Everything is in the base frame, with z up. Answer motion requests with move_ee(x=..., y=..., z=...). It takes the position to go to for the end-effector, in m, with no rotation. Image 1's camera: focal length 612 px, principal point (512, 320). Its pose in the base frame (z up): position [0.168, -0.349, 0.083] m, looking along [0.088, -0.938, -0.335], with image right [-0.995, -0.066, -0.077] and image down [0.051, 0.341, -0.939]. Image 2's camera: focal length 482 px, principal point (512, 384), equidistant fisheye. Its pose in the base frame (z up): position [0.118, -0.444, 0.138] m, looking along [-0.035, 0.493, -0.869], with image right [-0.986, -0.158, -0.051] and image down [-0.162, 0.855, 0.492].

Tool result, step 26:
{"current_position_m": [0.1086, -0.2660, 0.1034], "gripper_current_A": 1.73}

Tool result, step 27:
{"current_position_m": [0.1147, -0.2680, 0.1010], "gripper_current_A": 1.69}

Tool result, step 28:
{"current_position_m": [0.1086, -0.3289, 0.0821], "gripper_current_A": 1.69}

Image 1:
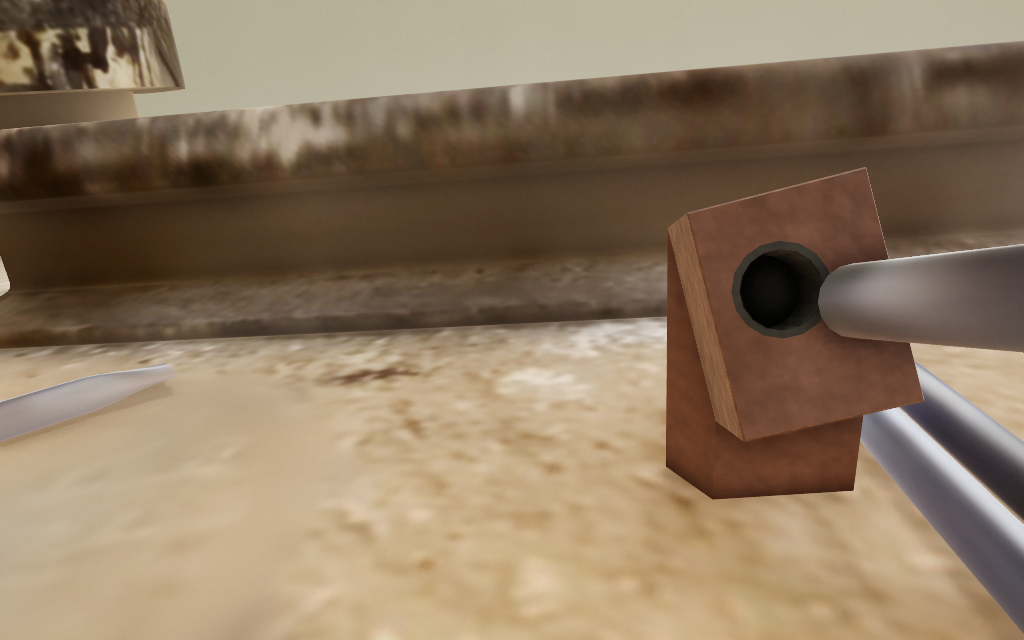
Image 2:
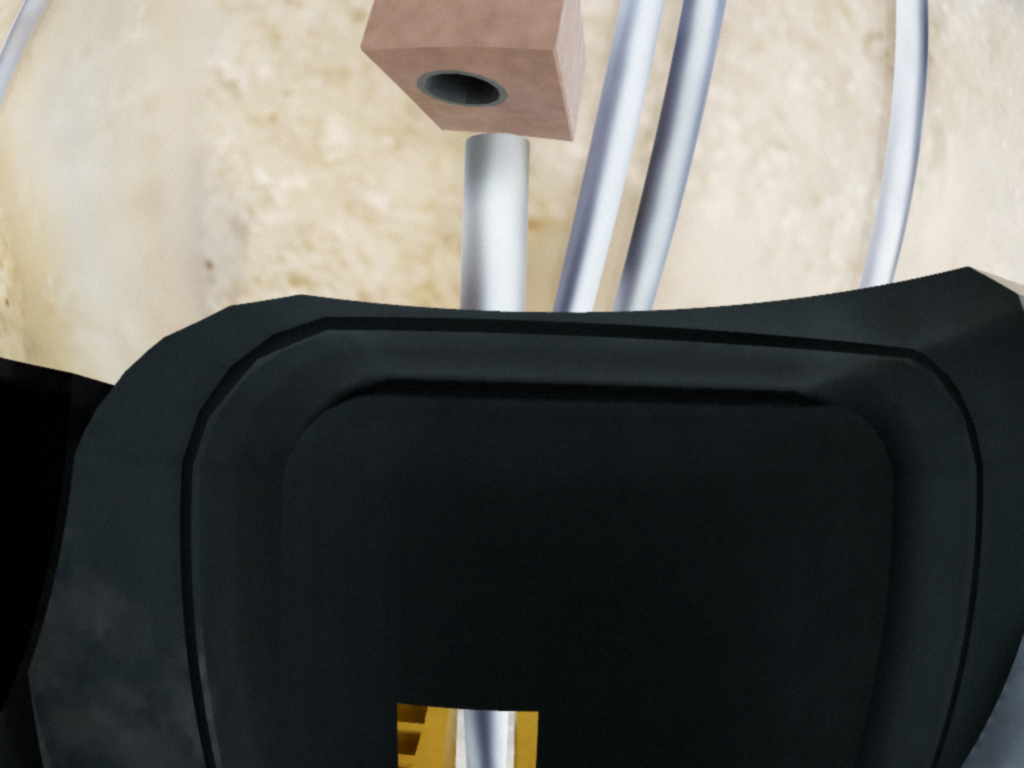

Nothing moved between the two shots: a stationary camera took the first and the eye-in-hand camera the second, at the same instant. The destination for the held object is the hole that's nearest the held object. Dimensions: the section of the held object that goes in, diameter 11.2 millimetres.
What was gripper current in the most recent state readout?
1.69 A

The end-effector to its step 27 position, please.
move_ee(x=0.1147, y=-0.2680, z=0.1010)

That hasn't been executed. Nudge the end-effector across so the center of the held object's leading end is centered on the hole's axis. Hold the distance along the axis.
move_ee(x=0.1164, y=-0.3297, z=0.0844)
